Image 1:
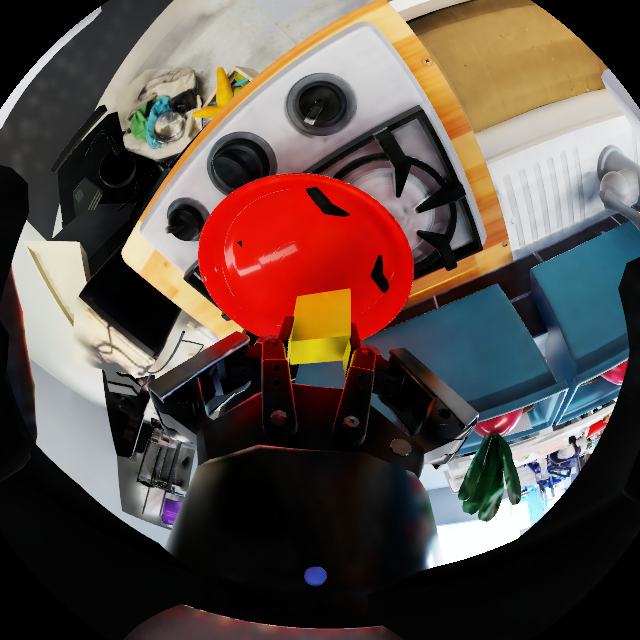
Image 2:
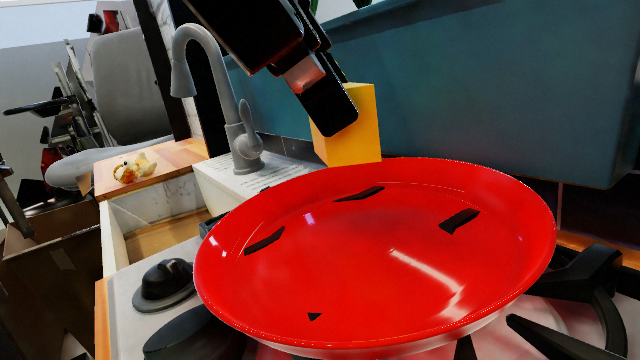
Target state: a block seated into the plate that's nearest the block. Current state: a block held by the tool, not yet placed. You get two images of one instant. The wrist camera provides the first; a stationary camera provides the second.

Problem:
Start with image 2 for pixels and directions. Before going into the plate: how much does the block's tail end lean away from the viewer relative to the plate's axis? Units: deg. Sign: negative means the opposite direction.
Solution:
1
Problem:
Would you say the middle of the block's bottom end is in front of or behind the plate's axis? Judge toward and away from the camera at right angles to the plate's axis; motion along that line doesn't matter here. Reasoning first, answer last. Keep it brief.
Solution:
Image 2: leading end at (344, 156), plate at (358, 212)
Image 1: leading end at (321, 305), plate at (301, 282)
Let g be the gap along the axis, d the offset away from image 2's camera, and s the offset to the right in image 2
s ≈ -1.9 mm
In image 2 it looks 33.5 mm out along the axis: 0.89 g + 0.45 d = 33.5
In image 1 it looks 18.2 mm across the axis (right is positive): 0.97 d + 0.23 s = 18.2
Solving: g = 27.9 mm, d = 19.2 mm
Final answer: behind
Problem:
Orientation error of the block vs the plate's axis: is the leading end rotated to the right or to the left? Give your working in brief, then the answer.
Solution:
Leading end at (344, 156)
10 mm back along its center line: (342, 140)
If it were straight, that would be at (341, 140)
The difference has a component of 0.6 px to the right
At about 1.73 px/mm, that's 0.6 / 1.73 = 0.3 mm
Its tail end leans asin(0.3 / 10) = 2° that way, so its leading end points to the left
Final answer: left
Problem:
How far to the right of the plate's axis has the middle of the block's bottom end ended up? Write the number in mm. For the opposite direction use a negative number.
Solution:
-1.9
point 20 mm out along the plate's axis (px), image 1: (297, 299)
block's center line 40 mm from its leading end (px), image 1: (317, 351)
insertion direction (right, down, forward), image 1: [0.09, -0.74, 0.67]
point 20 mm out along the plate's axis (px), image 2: (352, 179)
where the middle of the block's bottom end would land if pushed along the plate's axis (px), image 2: (352, 199)
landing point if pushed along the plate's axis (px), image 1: (324, 281)
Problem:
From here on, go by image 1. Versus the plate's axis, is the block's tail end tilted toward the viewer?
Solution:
no
